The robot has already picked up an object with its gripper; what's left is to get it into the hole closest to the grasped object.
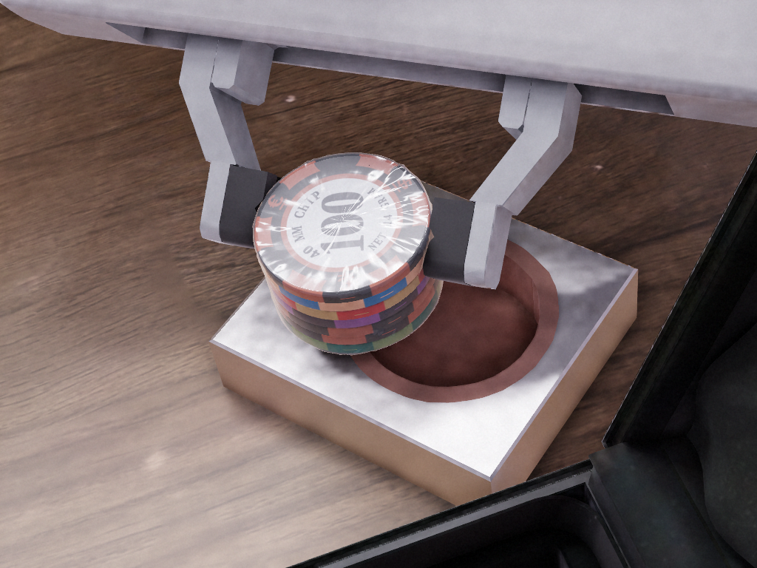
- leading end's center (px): [358, 284]
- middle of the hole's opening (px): [449, 311]
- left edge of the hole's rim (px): [358, 326]
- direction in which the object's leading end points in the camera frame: [0.14, 0.58, 0.80]
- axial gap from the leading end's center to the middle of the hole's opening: 9 mm
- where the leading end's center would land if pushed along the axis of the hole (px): [363, 306]
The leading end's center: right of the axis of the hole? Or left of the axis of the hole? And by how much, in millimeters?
left, 20 mm
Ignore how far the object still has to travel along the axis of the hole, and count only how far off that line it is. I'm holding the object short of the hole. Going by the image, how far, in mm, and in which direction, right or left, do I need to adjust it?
20 mm, right
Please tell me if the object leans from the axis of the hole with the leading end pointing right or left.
right
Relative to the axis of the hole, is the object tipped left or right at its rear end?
left
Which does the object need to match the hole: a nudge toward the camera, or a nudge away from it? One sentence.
It needs a nudge toward the camera.
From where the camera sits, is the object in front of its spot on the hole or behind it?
behind
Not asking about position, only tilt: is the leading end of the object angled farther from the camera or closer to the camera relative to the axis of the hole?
farther
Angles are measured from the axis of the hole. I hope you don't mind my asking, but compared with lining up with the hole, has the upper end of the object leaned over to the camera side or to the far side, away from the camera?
Camera side
